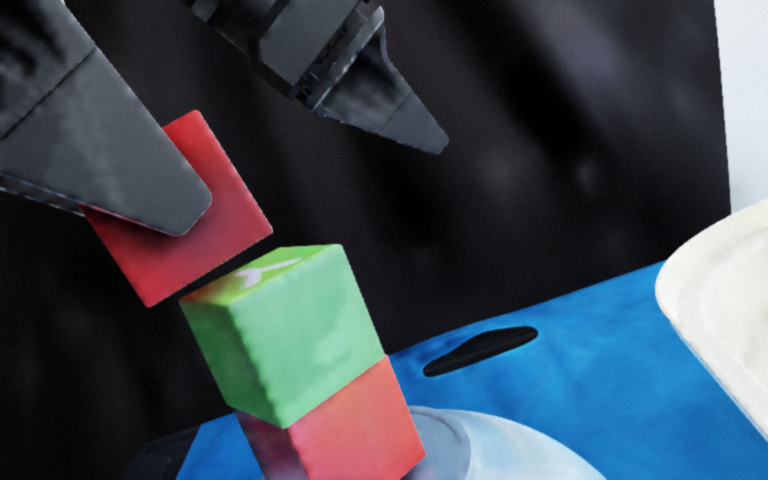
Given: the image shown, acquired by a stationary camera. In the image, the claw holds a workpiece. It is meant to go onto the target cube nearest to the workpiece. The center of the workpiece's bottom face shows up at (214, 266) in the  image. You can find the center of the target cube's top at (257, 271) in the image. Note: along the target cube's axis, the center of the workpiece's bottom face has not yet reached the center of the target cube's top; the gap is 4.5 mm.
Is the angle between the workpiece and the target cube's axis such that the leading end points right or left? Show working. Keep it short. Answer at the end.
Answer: Leading end at (214, 266)
10 mm back along its center line: (189, 229)
If it were straight, that would be at (196, 226)
The difference has a component of 7.1 px left
At about 4.6 px/mm, that's 7.1 / 4.6 = 1.5 mm
Its tail end leans asin(1.5 / 10) = 9° that way, so its leading end points right
So: right

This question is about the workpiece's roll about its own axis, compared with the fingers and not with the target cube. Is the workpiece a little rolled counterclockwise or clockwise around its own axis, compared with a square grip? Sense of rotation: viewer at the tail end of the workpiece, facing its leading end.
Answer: clockwise

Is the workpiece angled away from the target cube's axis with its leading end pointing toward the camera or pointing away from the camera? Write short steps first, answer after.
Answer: Leading end at (214, 266)
10 mm back along its center line: (189, 229)
If it were straight, that would be at (196, 226)
The difference has a component of 0.6 px away from the camera
At about 0.46 px/mm, that's 0.6 / 0.46 = 1.3 mm
Its tail end leans asin(1.3 / 10) = 7° that way, so its leading end points toward the camera
So: toward

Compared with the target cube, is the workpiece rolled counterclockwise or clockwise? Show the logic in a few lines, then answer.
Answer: Across its leading end, its midline runs from (155, 302) to (270, 232)
Matched to the target cube, that would run from (157, 302) to (264, 234)
So it's rolled about 22° clockwise
So: clockwise

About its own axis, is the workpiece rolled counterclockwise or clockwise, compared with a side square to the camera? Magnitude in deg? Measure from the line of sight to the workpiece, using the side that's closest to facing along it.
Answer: 2° clockwise

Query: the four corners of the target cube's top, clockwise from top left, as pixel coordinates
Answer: (176, 299), (279, 246), (342, 242), (228, 305)

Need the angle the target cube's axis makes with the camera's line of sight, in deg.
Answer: 79

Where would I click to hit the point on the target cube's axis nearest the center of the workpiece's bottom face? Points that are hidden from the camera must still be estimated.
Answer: (249, 253)

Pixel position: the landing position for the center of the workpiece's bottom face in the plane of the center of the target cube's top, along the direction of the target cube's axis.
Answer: (221, 284)

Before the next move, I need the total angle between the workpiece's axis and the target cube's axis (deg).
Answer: 12
